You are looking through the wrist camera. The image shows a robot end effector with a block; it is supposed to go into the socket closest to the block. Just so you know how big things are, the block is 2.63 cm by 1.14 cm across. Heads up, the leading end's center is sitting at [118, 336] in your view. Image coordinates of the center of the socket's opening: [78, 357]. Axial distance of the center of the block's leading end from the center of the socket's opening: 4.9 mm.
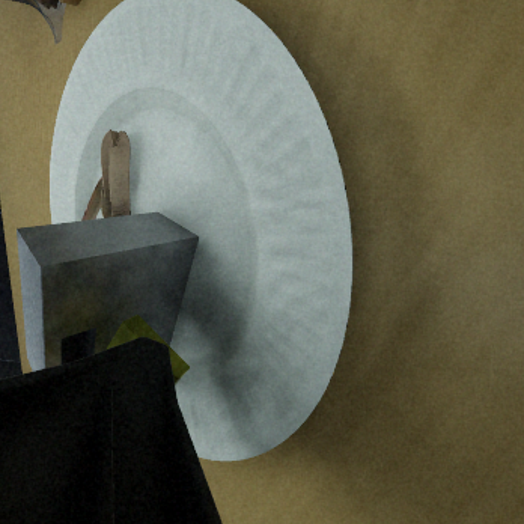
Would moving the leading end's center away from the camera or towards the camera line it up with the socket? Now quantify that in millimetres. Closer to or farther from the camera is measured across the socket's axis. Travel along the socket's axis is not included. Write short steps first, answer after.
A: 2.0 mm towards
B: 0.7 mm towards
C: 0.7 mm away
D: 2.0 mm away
Leading end at [118, 336], socket at [78, 357]
Gap along the axis ≈ 4.9 mm
Pushed straight in, it lands at [113, 329]
Its miss has a component of 2.6 px towards the camera
Scale that way ≈ 1.28 px/mm
Offset = 2.6 / 1.28 = 2.0 mm
=> D
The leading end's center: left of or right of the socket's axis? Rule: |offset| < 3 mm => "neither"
right
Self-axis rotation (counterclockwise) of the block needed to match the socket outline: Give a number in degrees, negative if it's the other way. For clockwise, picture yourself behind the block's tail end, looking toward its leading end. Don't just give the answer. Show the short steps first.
Across its leading end, its midline runs from [107, 353] to [130, 316]
Matched to the socket, that would run from [112, 350] to [126, 319]
So it's rolled about 14° clockwise
=> 14
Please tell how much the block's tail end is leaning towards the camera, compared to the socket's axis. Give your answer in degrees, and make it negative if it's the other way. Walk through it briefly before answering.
Leading end at [118, 336]
10 mm back along its center line: [133, 352]
If it were straight, that would be at [130, 351]
The difference has a component of 3.8 px away from the camera
At about 1.22 px/mm, that's 3.8 / 1.22 = 3.1 mm
Its tail end leans asin(3.1 / 10) = 18° that way, so its leading end points towards the camera
=> -18
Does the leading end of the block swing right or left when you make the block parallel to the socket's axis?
right
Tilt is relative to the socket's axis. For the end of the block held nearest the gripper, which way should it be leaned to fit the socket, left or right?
left
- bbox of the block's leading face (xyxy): [99, 313, 138, 358]
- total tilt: 19°
